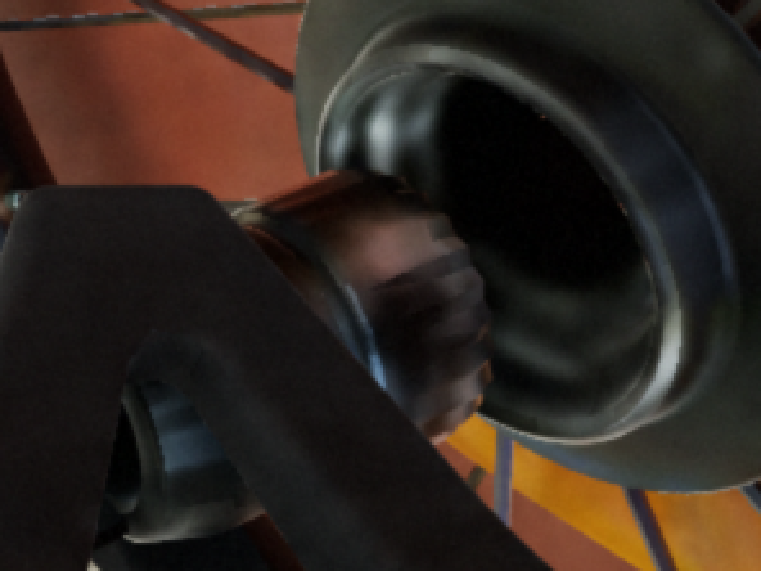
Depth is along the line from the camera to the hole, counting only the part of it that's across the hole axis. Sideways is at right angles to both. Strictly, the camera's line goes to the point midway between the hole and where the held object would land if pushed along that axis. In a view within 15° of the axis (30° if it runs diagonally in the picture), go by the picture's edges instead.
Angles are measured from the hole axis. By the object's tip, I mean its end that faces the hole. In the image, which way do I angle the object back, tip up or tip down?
Tip up

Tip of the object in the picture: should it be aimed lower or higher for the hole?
higher

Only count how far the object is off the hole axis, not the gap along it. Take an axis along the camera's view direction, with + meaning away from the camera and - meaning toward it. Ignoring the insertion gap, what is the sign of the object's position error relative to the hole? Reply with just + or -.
+

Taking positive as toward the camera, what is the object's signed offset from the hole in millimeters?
-3.1 mm

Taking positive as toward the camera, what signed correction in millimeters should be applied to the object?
+3.1 mm
